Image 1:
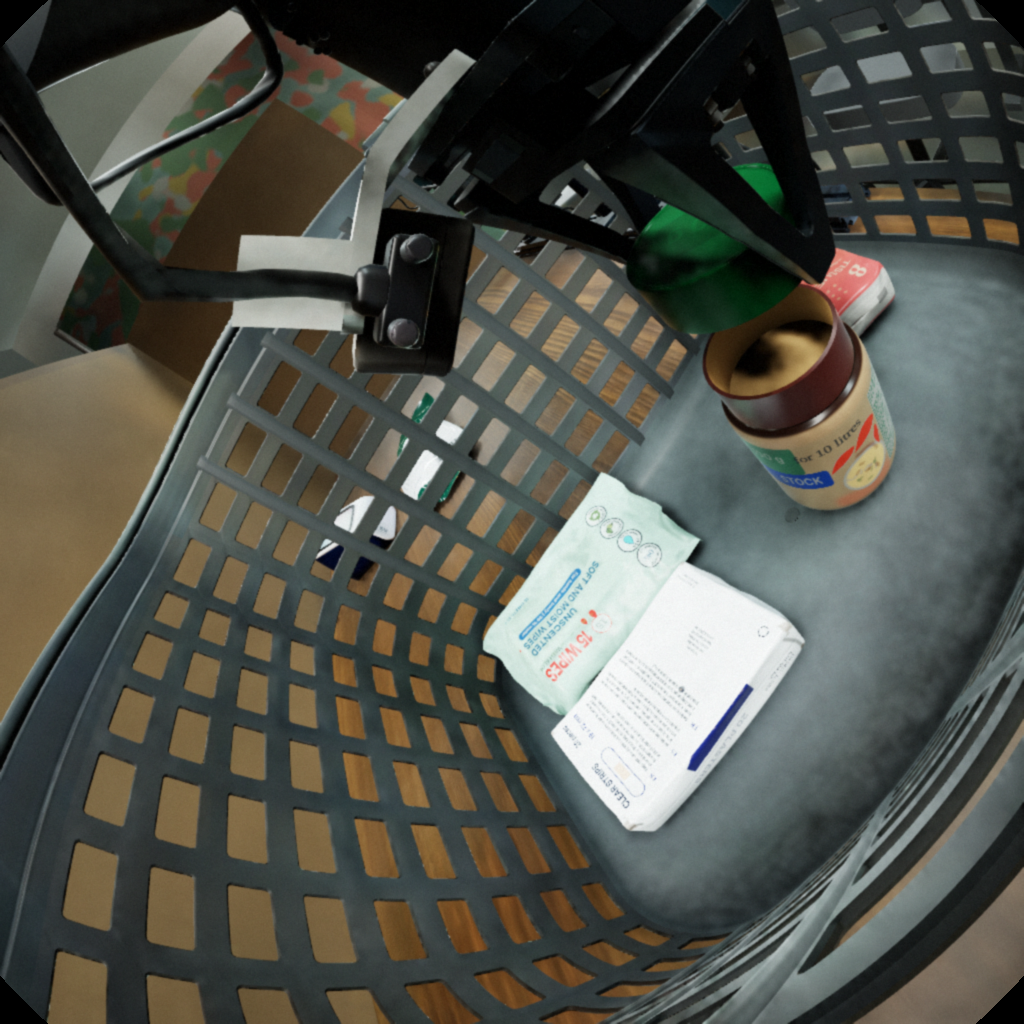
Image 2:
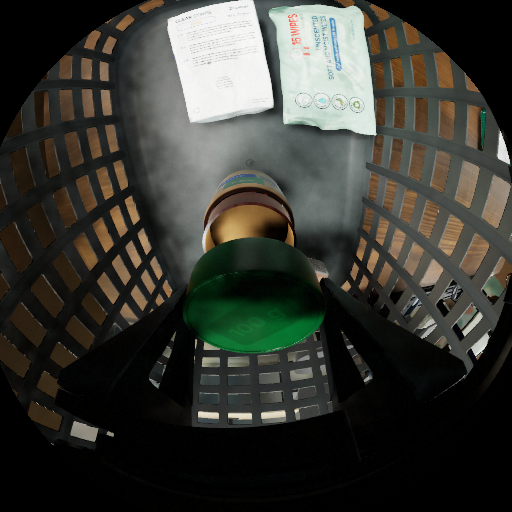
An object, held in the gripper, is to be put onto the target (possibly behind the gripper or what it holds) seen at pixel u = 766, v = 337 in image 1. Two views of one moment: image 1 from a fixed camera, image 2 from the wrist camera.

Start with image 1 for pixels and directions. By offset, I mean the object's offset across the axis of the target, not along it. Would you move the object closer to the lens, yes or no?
Yes
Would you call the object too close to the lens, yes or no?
No
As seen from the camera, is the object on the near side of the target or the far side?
far
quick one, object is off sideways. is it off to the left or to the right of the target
to the right
